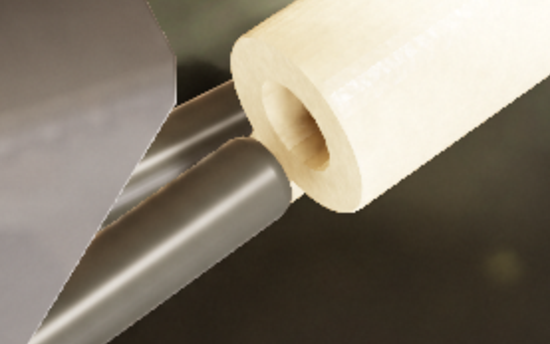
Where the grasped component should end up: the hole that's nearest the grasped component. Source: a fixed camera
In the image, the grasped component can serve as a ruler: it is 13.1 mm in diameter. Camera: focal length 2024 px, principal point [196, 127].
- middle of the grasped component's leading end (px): [266, 170]
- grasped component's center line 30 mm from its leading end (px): [105, 285]
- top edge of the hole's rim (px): [264, 81]
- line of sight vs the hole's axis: 68°
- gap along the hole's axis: 8.3 mm
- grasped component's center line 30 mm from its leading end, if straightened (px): [102, 283]
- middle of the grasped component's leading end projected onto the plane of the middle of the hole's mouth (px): [310, 140]
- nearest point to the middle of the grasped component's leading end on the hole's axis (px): [251, 155]
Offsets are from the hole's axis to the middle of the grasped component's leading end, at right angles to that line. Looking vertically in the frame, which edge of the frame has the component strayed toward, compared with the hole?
The bottom edge
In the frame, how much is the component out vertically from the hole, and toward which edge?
3.0 mm, toward the bottom edge
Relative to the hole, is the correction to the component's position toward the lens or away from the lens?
Away from the lens
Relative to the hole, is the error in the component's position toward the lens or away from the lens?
Toward the lens
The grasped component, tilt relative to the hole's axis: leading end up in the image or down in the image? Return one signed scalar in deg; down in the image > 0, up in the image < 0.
-1
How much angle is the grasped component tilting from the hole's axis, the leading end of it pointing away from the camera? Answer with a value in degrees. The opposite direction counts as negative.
1
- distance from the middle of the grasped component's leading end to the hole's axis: 3.5 mm
